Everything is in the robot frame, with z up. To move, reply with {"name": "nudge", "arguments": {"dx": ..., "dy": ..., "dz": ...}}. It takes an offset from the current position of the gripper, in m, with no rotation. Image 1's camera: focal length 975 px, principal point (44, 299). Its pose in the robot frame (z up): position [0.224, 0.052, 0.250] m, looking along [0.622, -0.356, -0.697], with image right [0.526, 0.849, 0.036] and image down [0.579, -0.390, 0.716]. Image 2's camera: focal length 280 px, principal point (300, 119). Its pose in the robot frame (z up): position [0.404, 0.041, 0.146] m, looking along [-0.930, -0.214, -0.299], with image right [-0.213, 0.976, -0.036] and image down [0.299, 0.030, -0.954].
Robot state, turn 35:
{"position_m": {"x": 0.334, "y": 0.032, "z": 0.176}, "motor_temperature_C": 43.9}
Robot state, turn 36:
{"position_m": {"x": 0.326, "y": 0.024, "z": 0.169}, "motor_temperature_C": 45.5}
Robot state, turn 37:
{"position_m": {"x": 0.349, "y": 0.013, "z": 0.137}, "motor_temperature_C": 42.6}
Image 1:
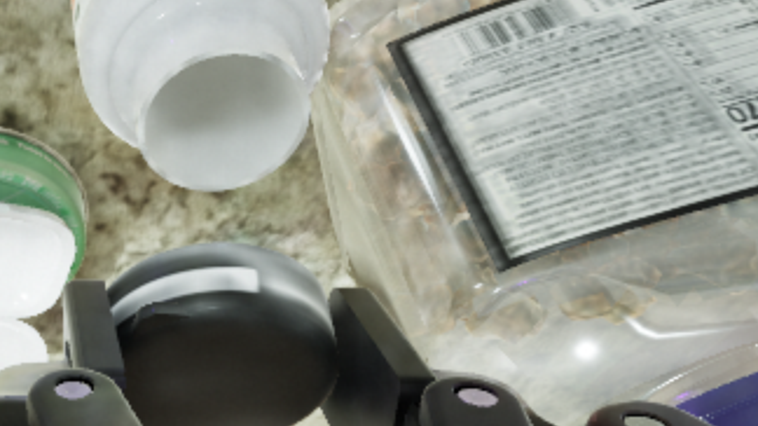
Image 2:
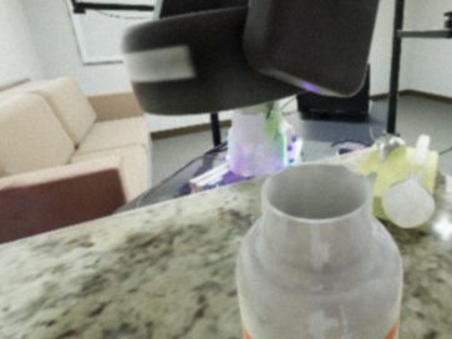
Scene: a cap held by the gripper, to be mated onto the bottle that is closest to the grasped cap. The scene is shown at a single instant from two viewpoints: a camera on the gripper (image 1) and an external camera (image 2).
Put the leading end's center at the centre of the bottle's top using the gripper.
{"name": "nudge", "arguments": {"dx": -0.013, "dy": 0.014, "dz": -0.031}}
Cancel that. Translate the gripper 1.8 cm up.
{"name": "nudge", "arguments": {"dx": 0.000, "dy": 0.000, "dz": 0.018}}
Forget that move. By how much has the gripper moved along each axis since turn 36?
{"x": 0.023, "y": -0.011, "z": -0.032}
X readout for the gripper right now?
0.349 m
